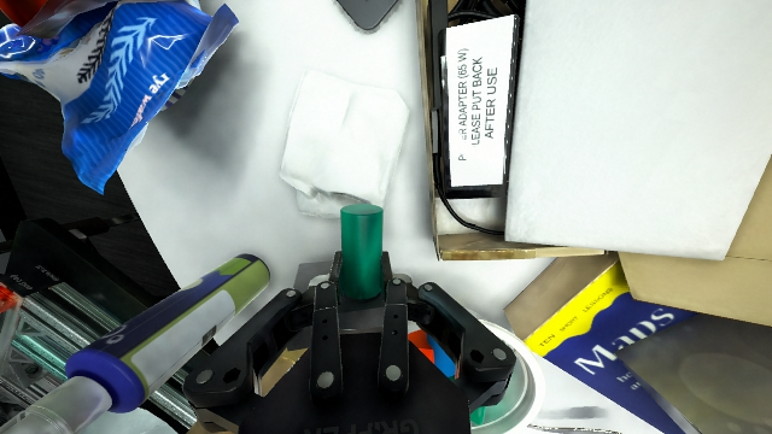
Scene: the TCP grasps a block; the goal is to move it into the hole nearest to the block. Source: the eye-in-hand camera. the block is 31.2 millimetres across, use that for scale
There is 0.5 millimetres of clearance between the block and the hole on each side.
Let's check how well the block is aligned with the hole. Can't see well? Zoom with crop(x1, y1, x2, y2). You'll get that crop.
crop(300, 180, 450, 330)
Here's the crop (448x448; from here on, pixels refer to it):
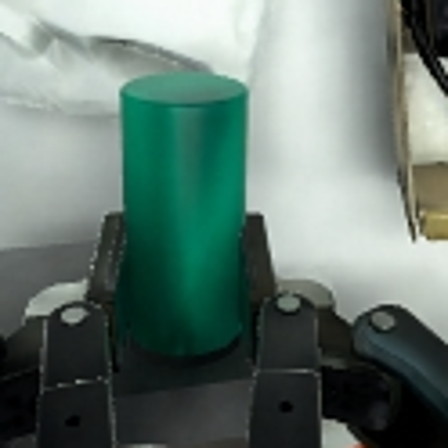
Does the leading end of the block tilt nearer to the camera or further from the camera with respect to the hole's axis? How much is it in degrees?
0°
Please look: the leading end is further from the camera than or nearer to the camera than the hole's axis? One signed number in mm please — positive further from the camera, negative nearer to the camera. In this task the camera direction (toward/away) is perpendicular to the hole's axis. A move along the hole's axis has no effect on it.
+0.1
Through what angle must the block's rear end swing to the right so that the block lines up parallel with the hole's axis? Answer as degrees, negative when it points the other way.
0
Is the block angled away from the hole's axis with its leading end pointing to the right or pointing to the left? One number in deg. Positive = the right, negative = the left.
0
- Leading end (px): [185, 321]
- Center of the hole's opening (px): [185, 329]
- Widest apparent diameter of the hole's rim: 120 px
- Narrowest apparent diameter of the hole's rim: 70 px
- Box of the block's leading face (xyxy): [127, 290, 243, 357]
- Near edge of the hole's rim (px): [186, 368]
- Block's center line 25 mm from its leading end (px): [185, 239]
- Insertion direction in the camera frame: [-0.02, 0.96, 0.29]
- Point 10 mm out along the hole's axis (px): [185, 297]
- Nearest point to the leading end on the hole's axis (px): [185, 321]
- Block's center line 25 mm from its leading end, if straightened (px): [184, 239]
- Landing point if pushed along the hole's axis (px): [186, 329]
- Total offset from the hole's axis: 0.2 mm
